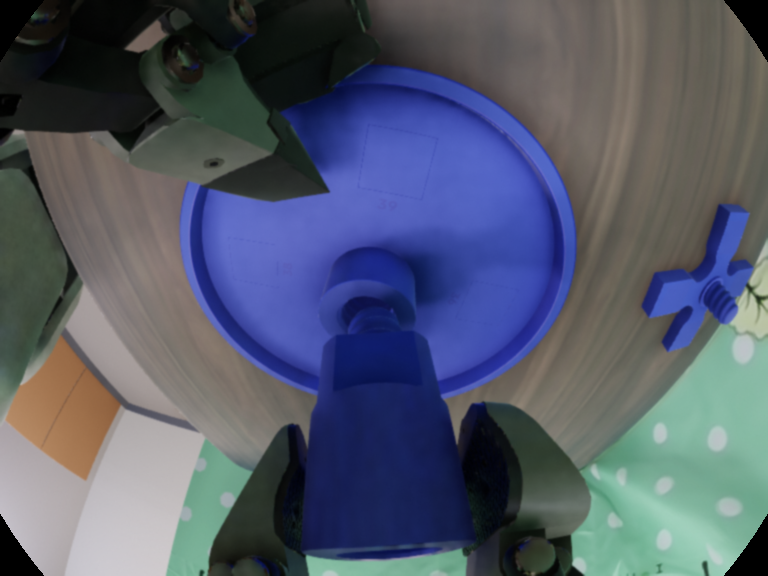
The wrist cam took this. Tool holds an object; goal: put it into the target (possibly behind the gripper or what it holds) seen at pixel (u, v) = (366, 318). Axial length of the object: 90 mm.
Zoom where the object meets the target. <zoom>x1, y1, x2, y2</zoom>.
<zoom>230, 240, 560, 570</zoom>
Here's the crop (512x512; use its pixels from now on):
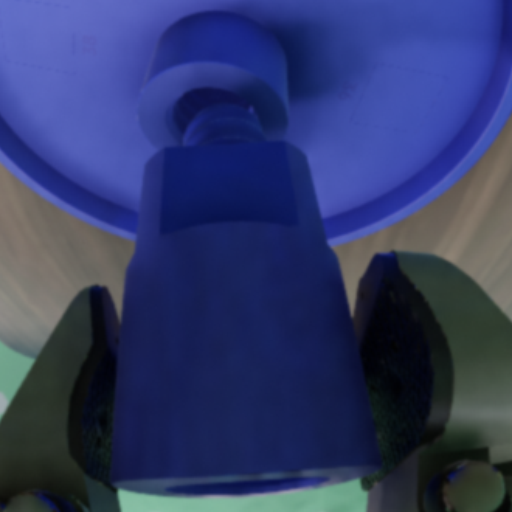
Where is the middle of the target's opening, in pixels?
[211, 122]
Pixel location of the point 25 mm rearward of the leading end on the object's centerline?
[227, 195]
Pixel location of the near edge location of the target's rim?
[215, 87]
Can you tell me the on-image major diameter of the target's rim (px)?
91 px
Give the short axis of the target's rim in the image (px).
64 px
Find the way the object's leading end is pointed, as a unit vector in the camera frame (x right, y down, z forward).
[-0.06, -0.57, 0.82]
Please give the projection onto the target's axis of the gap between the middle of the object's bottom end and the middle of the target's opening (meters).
0.0038 m
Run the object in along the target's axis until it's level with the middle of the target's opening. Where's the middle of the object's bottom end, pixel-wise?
[224, 116]
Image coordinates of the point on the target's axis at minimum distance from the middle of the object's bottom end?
[210, 131]
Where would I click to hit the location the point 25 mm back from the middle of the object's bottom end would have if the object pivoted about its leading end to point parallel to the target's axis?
[215, 199]
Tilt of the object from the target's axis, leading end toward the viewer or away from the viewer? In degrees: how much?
Away, 4 degrees
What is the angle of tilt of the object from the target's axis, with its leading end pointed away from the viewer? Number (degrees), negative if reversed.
+4
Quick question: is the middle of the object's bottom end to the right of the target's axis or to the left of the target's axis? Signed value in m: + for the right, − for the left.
+0.0034
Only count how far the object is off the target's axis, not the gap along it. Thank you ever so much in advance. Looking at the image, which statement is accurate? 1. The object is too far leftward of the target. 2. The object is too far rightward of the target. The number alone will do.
2
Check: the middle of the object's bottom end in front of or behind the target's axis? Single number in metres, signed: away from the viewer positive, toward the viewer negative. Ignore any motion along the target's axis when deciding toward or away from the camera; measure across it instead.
-0.0028
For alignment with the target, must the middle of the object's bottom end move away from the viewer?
Yes
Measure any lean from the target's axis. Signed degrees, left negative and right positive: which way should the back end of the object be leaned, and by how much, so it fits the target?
-6°
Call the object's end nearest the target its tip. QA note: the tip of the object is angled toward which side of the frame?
Left
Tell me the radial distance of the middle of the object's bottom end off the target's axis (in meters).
0.0044 m
